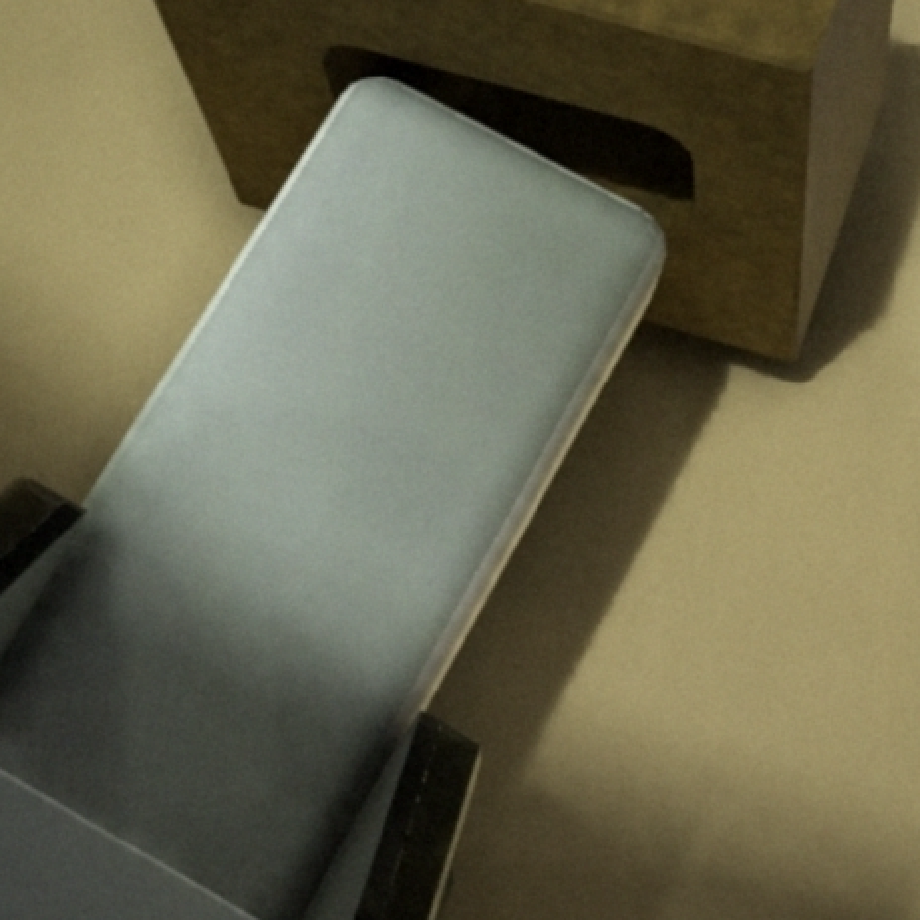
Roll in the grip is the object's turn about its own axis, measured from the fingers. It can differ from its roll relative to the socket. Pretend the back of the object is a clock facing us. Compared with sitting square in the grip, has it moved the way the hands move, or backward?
It has moved backward, 9°.
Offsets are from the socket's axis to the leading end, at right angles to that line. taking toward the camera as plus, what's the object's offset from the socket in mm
-1 mm
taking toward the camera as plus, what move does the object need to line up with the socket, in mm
+1 mm
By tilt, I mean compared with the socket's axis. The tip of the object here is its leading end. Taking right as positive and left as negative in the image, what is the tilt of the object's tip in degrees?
8°
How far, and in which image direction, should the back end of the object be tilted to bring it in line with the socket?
8° to the right
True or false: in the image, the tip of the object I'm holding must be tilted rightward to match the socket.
False
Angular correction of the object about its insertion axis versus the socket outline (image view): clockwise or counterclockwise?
counterclockwise
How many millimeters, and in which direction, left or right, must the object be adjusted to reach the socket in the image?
2 mm, left
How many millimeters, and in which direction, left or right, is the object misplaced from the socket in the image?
2 mm, right
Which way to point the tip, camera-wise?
Away from the camera.
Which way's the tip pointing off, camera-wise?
Toward the camera.
